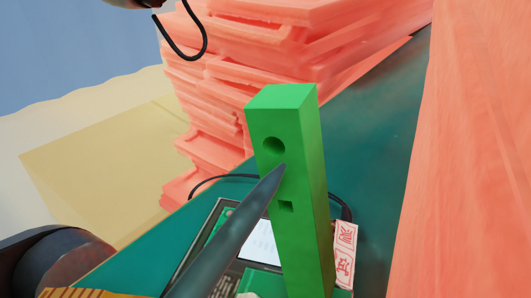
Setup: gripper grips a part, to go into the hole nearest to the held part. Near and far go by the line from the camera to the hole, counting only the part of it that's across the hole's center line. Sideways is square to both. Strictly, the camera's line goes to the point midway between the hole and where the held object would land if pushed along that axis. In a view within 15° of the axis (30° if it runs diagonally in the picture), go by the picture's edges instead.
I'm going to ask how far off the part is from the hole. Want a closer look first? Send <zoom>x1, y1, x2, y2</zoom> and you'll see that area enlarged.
<zoom>230, 110, 360, 240</zoom>
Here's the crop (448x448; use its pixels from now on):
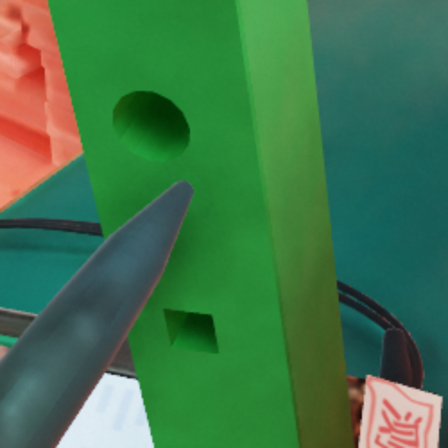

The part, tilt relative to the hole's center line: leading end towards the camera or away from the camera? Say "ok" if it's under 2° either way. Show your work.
Leading end at (185, 187)
30 mm back along its center line: (36, 391)
If it were straight, that would be at (44, 425)
The difference has a component of 22.1 px towards the camera
At about 8.37 px/mm, that's 22.1 / 8.37 = 2.6 mm
Its rear end leans asin(2.6 / 30) = 5° that way, so its leading end points away from the camera
Final answer: away

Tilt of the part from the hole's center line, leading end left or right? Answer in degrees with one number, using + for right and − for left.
3
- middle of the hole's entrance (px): (150, 126)
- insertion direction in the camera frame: [0.38, -0.53, 0.76]
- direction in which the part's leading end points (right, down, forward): [0.40, -0.44, 0.81]
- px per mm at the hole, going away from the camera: 7.8
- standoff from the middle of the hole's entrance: 6.9 mm
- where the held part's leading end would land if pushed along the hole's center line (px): (209, 147)
